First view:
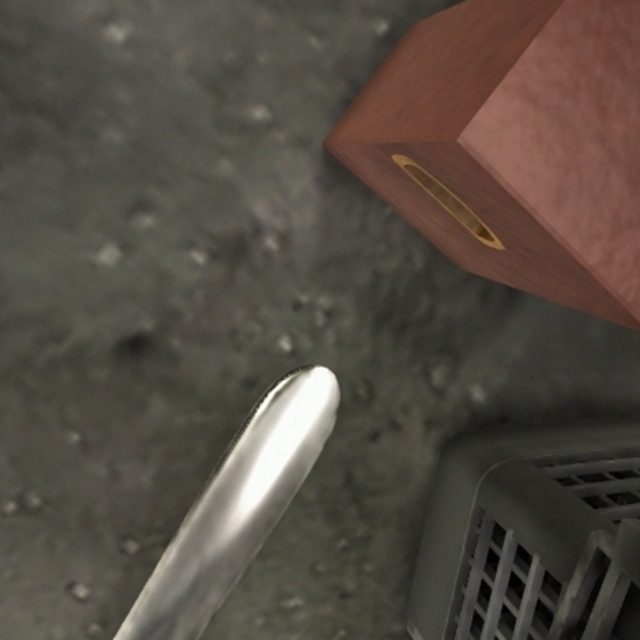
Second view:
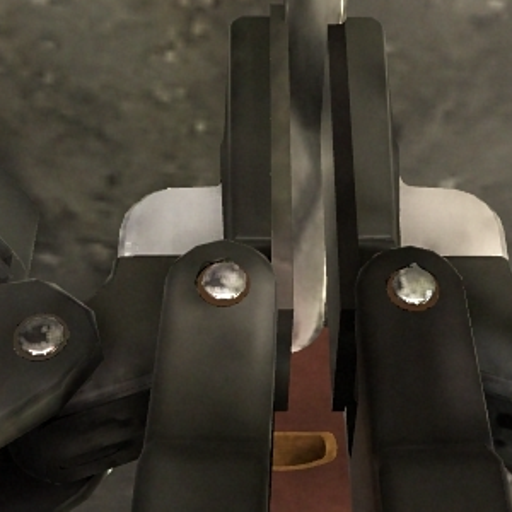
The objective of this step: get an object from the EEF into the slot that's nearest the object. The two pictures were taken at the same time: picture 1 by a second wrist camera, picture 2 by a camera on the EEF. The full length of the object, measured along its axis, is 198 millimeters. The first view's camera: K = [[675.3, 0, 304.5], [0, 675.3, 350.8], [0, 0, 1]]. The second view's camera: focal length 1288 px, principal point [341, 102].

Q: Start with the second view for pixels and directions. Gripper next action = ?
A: Swing the object's tail end 12° away from the camera, pivoting on its leading end. Then guide it straight in.
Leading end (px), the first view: [326, 369]
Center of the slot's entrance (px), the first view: [451, 203]
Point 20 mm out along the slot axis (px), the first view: [365, 314]
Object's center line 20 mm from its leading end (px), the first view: [250, 488]
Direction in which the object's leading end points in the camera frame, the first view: [0.54, -0.83, 0.13]
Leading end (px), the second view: [288, 348]
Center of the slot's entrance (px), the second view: [280, 450]
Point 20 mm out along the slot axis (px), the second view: [284, 378]
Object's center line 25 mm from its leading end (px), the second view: [293, 266]
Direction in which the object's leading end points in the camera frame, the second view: [-0.06, 0.67, 0.74]
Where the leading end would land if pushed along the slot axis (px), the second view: [281, 457]
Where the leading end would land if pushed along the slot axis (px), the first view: [456, 204]

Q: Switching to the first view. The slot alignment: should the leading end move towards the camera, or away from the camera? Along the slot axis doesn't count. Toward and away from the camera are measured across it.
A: Away

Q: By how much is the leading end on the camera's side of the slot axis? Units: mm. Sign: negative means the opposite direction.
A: +2
